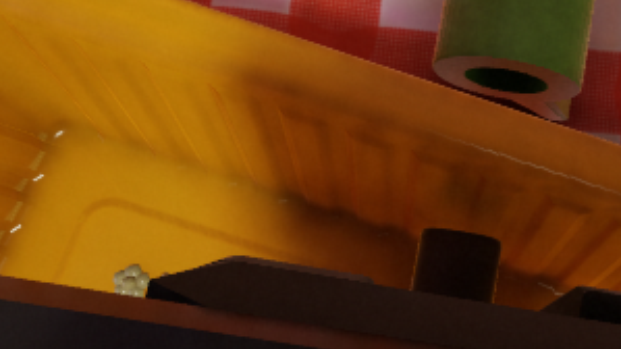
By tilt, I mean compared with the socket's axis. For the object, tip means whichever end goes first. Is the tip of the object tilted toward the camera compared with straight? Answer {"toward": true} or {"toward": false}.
{"toward": false}
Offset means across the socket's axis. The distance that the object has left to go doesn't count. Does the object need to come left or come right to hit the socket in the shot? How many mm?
Right, 4.2 mm
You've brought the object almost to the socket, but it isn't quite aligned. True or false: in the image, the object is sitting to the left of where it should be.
True
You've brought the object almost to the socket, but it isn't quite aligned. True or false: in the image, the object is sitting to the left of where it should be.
True
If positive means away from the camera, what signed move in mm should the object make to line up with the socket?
+5.9 mm
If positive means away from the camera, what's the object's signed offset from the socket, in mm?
-5.9 mm
